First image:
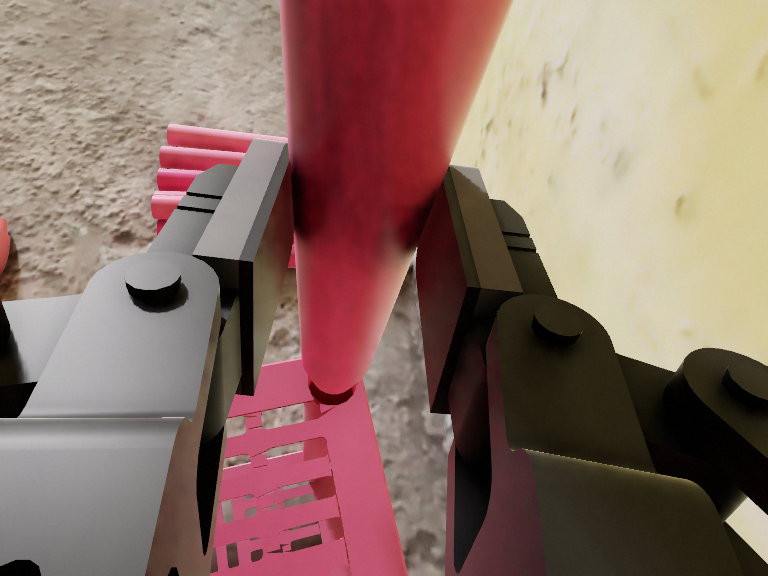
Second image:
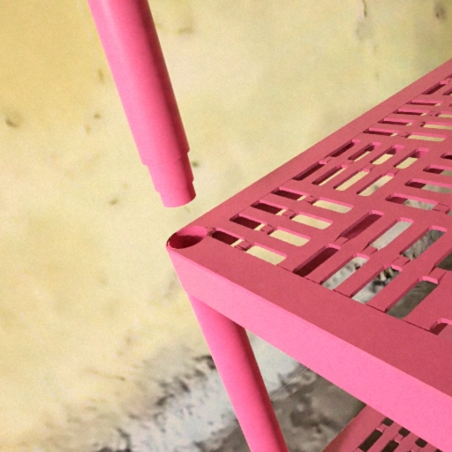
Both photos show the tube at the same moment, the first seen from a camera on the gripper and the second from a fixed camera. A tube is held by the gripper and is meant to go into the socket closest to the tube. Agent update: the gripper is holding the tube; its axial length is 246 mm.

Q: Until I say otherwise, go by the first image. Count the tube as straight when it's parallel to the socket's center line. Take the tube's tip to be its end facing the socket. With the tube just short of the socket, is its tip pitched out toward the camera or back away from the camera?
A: Back away from the camera
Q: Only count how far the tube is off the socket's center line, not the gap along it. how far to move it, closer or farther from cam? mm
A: farther, 2.8 mm
